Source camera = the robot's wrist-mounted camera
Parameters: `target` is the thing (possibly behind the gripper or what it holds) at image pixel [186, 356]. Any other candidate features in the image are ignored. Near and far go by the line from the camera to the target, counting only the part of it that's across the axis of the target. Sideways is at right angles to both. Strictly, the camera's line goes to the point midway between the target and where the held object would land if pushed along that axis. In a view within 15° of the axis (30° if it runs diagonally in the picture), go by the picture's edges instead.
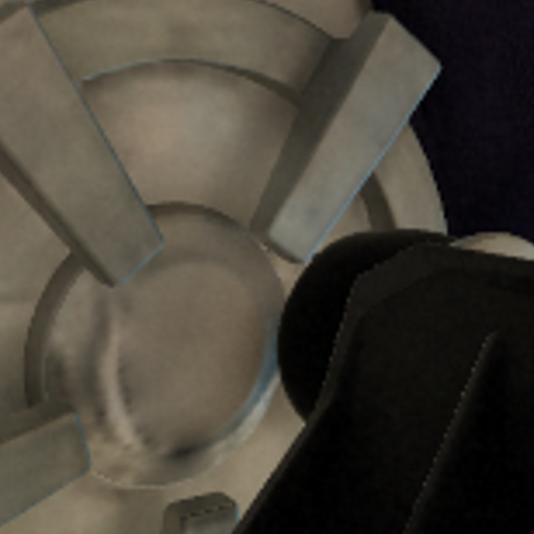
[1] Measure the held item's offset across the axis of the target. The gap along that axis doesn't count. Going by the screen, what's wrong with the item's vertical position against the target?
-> It's high

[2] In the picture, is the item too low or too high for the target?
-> It's too high in the picture.

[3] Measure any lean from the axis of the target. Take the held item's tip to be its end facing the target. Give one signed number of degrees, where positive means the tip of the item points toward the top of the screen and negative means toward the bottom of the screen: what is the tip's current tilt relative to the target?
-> -11

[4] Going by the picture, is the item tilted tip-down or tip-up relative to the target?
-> tip-down

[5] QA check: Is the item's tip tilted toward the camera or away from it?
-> The tip is tilted 5° toward the camera.
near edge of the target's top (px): (102,321)
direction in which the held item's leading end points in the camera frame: [-0.73, 0.11, 0.67]
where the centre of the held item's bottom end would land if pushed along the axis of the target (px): (216,275)
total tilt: 12°
